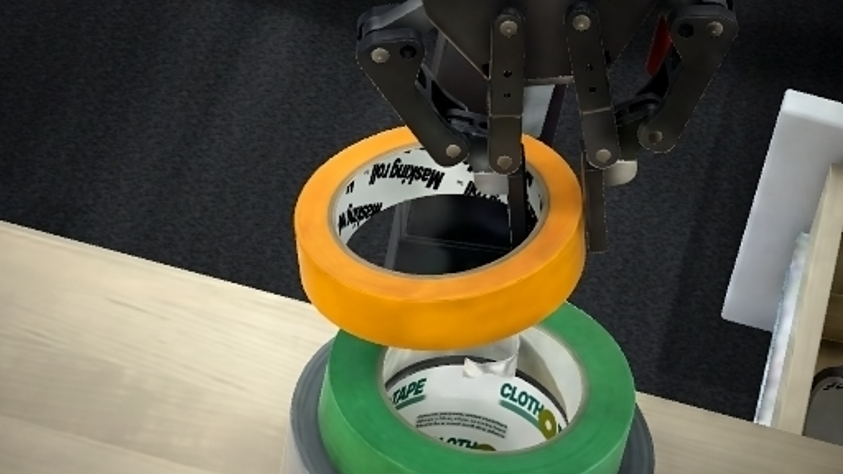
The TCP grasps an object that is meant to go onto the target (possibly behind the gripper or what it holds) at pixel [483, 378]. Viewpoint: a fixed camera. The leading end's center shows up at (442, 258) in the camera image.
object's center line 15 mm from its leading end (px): (439, 226)
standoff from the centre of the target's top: 33.8 mm
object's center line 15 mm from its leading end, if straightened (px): (449, 227)
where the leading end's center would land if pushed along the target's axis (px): (429, 324)
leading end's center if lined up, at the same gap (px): (498, 311)
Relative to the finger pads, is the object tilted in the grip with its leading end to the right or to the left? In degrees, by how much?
0°
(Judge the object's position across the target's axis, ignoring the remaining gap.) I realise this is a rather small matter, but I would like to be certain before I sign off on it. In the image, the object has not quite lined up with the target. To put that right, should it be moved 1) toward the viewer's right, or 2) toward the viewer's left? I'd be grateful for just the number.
1
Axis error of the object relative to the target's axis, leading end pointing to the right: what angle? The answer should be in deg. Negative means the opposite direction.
+13
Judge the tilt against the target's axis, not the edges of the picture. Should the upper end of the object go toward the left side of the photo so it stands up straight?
No
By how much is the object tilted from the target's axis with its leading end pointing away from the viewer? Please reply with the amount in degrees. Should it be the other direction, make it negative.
-1
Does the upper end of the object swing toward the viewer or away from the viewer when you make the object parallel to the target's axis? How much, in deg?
1° toward
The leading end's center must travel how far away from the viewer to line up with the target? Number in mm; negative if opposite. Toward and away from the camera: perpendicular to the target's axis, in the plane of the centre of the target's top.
-22.7
